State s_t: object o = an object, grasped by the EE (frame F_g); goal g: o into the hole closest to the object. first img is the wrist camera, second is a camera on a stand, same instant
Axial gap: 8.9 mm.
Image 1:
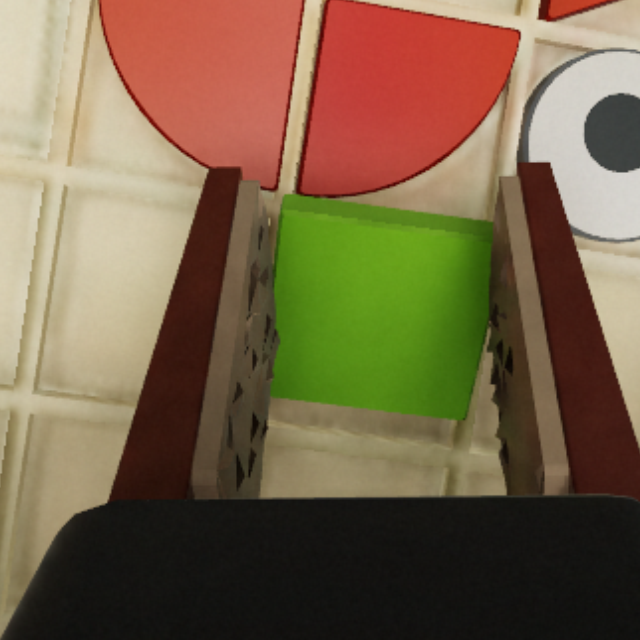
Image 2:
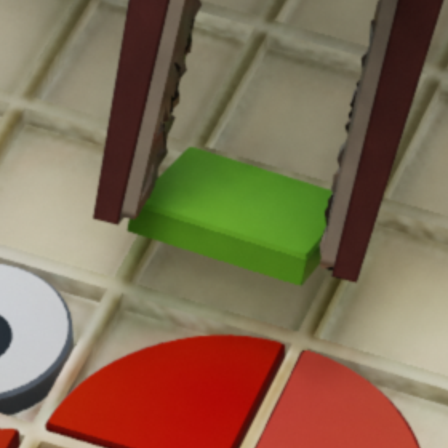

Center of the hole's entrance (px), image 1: [371, 337]
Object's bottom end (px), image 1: [378, 302]
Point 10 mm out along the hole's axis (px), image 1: [381, 349]
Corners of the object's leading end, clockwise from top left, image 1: [283, 192], [505, 223], [463, 401], [261, 375]
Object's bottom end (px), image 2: [240, 228]
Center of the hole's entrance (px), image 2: [247, 242]
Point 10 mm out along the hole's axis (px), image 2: [246, 195]
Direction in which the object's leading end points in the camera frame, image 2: [-0.22, 0.89, 0.40]
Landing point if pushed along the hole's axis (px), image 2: [240, 270]
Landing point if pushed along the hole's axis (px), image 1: [369, 295]

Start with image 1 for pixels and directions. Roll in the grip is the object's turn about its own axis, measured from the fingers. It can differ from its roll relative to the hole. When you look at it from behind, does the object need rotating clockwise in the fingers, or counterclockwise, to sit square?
counterclockwise

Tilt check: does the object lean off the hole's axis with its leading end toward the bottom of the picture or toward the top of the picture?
Up

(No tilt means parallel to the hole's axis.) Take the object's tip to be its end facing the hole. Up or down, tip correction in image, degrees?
Down 26°

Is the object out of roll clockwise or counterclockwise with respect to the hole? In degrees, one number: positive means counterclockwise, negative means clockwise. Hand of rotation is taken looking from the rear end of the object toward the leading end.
2

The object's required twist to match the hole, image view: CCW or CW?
CW

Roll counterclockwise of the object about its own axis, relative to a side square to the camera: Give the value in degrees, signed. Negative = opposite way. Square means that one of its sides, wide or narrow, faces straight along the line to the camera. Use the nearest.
-8

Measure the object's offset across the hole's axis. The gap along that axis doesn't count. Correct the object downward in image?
Yes
